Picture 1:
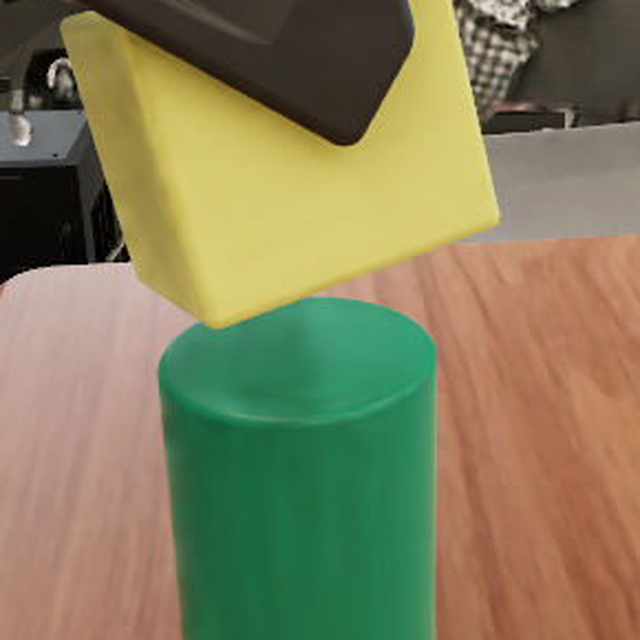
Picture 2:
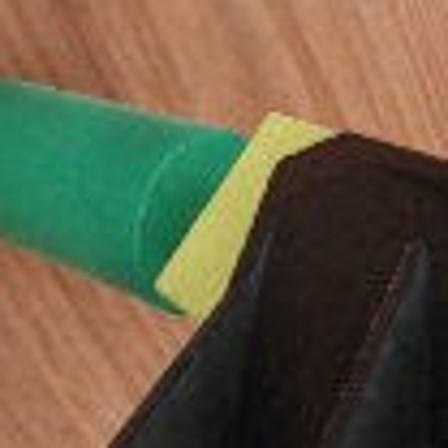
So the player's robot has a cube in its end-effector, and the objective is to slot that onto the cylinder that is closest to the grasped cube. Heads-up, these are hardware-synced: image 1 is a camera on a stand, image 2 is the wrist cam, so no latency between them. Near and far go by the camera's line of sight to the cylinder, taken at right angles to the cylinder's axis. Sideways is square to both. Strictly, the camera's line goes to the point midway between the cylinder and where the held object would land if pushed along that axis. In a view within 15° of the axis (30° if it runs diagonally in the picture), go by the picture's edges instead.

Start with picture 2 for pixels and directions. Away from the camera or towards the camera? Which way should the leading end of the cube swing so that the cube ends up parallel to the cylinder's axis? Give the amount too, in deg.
15° towards
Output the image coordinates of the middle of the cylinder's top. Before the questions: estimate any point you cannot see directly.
(212, 223)
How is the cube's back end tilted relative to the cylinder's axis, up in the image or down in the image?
Down
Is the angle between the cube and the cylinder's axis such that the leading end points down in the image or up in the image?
Up
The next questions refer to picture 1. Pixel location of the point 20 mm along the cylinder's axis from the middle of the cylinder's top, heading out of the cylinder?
(290, 171)
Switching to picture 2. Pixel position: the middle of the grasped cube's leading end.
(277, 242)
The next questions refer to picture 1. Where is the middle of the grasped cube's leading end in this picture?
(313, 257)
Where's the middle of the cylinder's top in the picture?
(299, 350)
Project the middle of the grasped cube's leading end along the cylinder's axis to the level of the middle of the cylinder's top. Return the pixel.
(317, 358)
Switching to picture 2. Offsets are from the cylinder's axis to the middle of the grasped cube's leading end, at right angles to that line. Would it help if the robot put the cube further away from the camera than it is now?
No
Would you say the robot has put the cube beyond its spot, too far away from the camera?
Yes
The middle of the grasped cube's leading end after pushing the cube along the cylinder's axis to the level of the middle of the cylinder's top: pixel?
(225, 225)
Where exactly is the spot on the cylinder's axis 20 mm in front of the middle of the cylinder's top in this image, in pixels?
(308, 254)
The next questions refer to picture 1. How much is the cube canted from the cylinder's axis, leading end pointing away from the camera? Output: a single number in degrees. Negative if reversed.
-9
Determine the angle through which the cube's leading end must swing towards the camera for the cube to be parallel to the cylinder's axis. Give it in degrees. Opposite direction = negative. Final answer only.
-9
